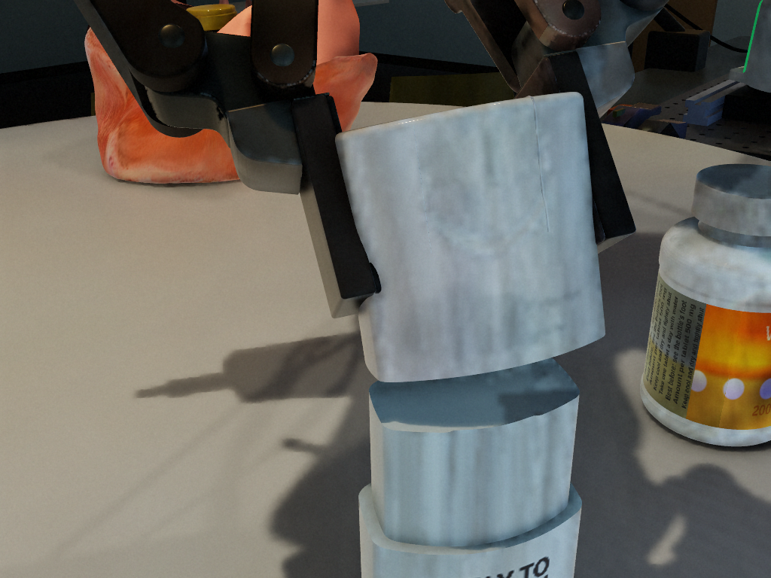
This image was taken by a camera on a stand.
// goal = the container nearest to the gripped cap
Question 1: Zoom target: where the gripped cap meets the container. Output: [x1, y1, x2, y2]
[200, 80, 660, 540]
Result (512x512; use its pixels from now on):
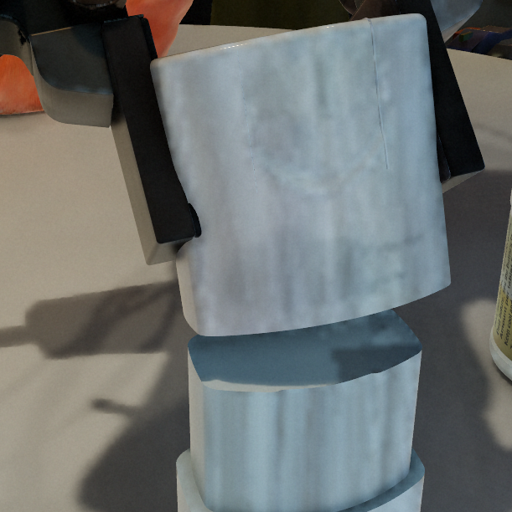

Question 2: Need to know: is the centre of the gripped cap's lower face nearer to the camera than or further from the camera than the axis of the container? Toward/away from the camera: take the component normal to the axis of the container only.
Further

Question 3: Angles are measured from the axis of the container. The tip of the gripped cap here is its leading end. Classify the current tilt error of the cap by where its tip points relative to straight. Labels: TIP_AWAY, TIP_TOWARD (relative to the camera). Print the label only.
TIP_TOWARD

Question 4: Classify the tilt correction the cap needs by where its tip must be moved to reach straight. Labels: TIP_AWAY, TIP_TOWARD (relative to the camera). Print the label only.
TIP_AWAY

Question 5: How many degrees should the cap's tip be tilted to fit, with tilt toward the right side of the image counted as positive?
-10°

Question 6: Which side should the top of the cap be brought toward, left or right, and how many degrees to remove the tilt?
Right, 10°

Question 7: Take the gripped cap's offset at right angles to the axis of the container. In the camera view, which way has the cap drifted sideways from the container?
To the right

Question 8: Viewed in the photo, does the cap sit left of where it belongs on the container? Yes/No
No

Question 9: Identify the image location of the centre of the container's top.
(303, 342)

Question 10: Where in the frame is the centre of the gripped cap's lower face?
(314, 298)

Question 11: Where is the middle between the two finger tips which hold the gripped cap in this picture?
(313, 230)

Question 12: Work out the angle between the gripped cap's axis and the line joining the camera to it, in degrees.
73 degrees

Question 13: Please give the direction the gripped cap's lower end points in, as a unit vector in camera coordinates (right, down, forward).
[0.16, 0.97, 0.20]

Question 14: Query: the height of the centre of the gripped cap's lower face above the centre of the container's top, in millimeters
7 mm

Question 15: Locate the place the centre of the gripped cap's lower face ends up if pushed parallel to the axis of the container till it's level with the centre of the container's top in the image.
(313, 331)
